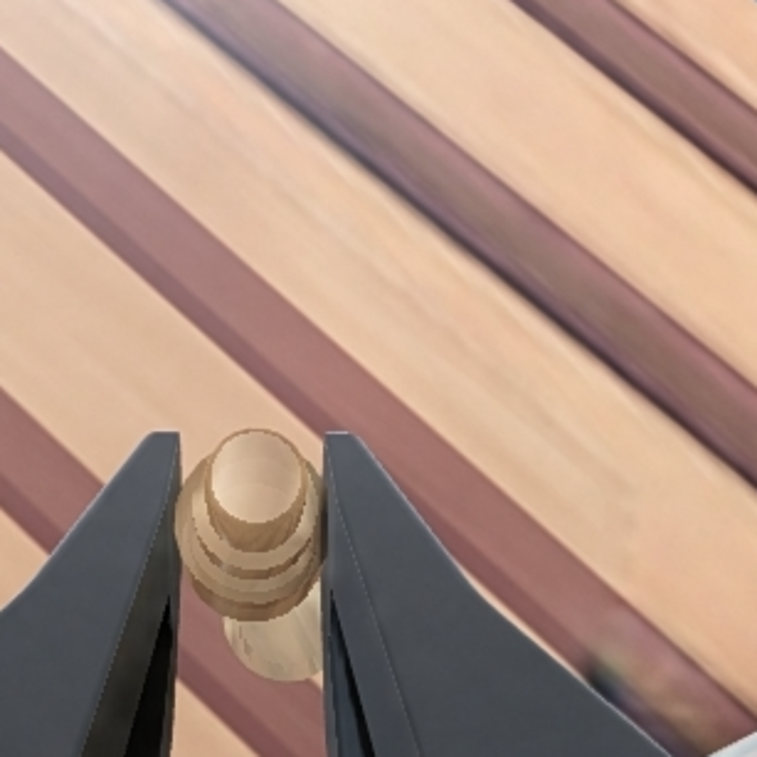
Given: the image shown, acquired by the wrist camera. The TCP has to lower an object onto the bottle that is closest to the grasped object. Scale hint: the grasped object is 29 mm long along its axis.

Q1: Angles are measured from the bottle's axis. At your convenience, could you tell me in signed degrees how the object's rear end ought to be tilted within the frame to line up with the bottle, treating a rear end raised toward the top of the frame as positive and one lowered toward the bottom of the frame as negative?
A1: -13°
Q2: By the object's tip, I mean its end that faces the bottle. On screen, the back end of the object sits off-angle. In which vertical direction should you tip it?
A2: Down
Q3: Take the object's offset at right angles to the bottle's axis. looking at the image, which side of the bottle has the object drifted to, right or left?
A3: left
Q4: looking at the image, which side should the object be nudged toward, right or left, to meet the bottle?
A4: right
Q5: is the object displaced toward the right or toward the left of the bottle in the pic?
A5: toward the left
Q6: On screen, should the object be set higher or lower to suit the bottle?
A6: lower
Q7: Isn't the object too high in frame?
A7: Yes
